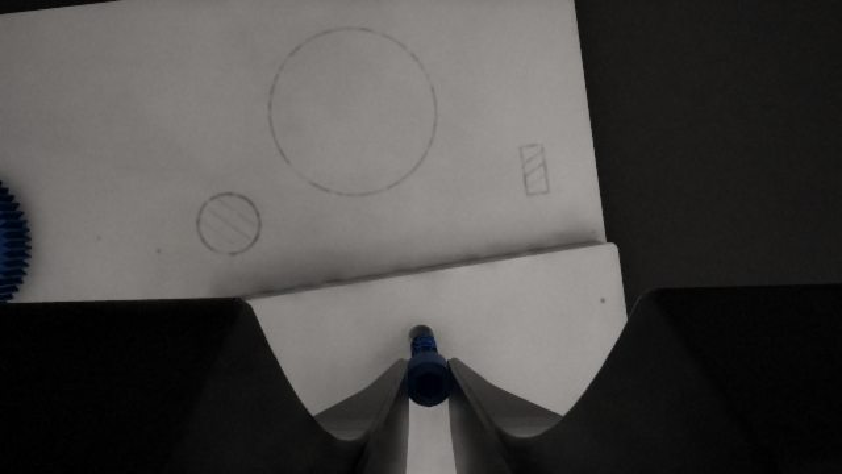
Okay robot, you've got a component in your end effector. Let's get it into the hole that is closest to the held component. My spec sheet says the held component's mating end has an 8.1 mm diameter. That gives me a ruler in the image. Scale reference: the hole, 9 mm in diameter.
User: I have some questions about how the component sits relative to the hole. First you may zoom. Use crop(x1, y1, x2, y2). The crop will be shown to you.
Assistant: crop(350, 300, 490, 440)
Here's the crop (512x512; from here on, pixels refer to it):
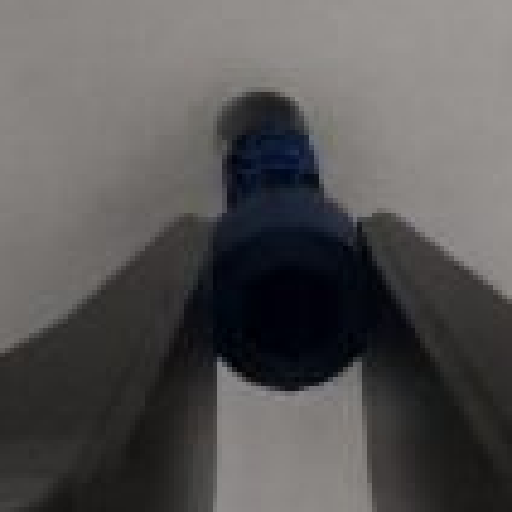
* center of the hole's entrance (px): [261, 138]
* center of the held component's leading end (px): [269, 165]
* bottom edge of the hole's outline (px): [261, 185]
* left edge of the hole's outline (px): [213, 139]
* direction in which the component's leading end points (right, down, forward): [-0.05, -0.14, 0.99]
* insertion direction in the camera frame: [-0.07, -0.03, 1.00]
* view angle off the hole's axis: 14.3°
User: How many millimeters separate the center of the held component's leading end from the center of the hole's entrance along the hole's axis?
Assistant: Can't tell exactly when looking along the axis: about 0 to 18 mm. A side view would settle it.
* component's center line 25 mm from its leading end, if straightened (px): [294, 253]
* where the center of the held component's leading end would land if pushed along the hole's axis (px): [259, 126]
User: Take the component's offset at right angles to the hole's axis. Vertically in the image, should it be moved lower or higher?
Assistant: Lower
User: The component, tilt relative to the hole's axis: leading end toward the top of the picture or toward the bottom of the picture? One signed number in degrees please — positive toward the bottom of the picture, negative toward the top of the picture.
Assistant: -6.5
